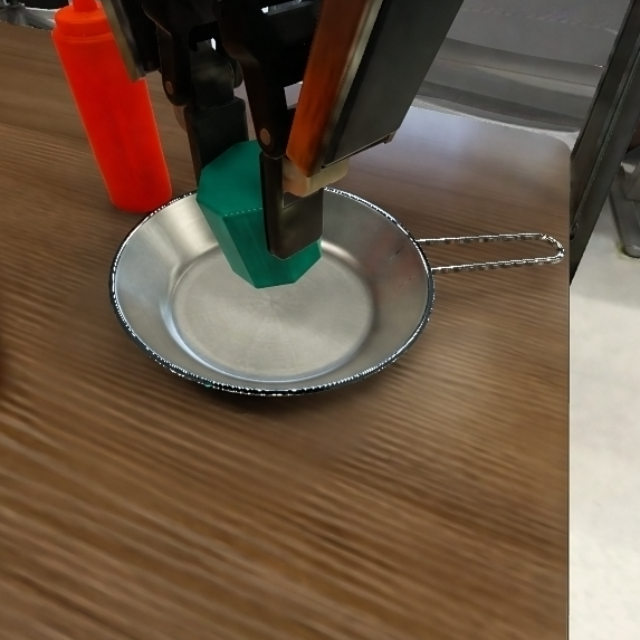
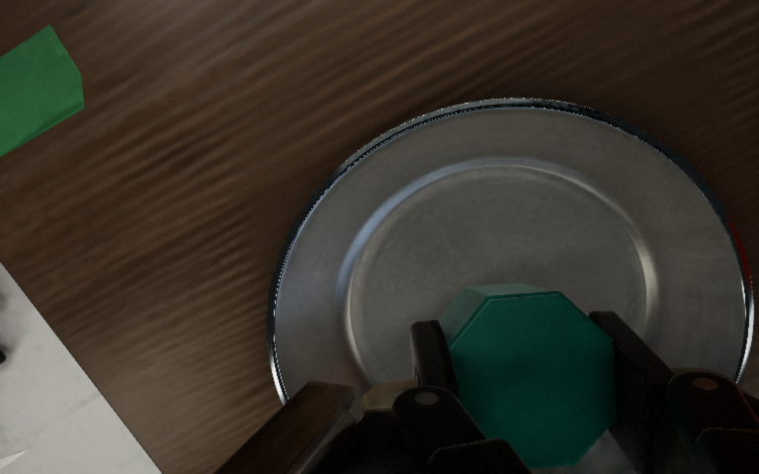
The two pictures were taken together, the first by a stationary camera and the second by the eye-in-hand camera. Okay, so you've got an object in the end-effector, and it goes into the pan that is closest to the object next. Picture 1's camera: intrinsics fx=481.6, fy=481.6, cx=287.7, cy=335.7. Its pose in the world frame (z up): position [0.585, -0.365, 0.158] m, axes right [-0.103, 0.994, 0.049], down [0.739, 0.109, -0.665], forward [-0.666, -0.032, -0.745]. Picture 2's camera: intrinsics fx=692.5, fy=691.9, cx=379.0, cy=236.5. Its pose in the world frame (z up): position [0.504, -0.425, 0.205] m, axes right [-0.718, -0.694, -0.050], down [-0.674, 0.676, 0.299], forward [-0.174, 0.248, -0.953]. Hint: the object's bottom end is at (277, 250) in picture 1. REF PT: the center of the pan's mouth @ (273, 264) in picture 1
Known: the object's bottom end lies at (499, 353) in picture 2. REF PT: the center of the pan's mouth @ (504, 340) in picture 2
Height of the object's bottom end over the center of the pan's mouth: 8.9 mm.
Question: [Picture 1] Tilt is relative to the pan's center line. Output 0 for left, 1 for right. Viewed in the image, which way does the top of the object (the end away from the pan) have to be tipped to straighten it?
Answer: 1

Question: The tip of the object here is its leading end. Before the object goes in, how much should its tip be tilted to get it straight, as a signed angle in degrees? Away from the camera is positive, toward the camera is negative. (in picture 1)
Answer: -9°

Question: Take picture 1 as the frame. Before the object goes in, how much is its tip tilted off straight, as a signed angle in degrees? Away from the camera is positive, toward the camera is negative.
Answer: +9°

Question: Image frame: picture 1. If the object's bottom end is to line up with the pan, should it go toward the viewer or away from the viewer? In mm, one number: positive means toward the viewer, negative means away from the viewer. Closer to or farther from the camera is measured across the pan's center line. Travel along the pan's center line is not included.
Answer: -2.2

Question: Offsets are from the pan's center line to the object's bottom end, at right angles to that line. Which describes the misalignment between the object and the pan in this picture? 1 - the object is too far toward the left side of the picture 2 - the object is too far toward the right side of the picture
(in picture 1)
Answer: 2

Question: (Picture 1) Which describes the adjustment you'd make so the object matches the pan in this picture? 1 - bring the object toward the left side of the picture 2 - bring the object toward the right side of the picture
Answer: 1

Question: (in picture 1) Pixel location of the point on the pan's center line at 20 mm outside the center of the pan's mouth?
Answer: (274, 225)

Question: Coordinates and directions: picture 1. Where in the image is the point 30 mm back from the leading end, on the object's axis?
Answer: (255, 195)

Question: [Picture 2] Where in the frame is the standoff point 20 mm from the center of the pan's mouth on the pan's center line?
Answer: (514, 375)

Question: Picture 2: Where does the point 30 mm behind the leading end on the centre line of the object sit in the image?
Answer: (523, 372)

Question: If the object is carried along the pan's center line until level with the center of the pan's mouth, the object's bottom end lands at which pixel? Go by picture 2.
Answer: (496, 339)

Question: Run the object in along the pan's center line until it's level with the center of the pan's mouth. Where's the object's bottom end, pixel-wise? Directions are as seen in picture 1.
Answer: (276, 267)
